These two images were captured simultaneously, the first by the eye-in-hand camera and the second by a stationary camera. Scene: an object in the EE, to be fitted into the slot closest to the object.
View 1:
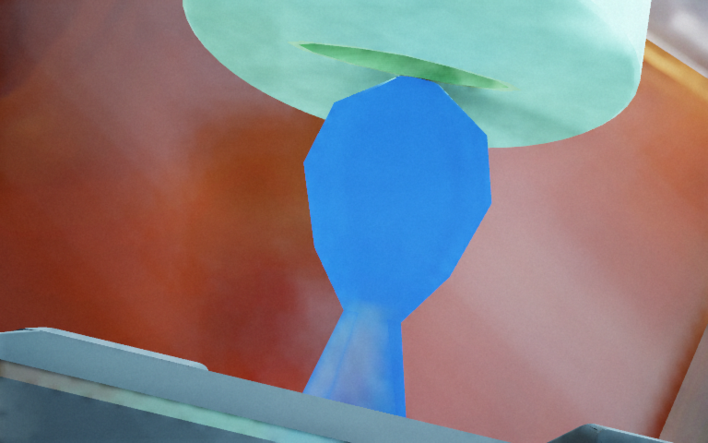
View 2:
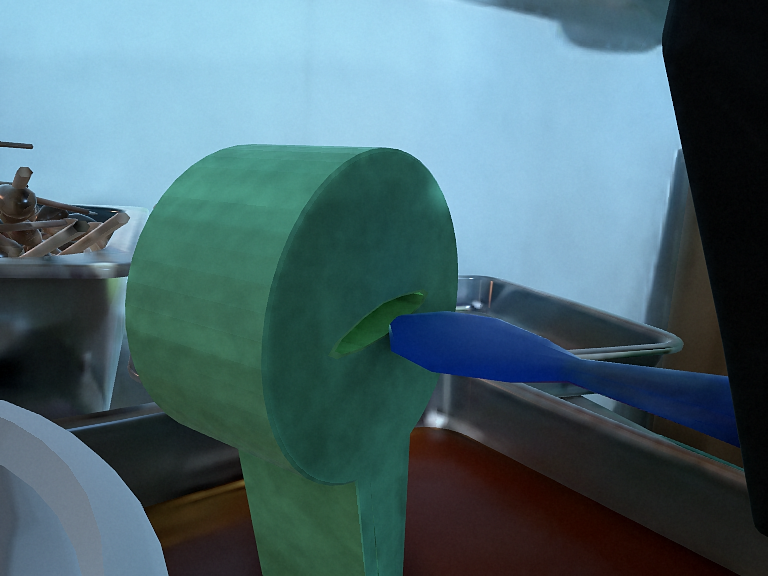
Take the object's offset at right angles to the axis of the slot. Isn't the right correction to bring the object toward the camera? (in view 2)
Yes
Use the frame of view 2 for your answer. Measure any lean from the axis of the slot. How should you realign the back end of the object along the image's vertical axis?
Tilt it up
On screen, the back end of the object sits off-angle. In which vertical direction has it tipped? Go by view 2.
Down
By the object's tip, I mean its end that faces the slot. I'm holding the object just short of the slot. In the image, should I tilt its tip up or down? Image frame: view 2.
Down
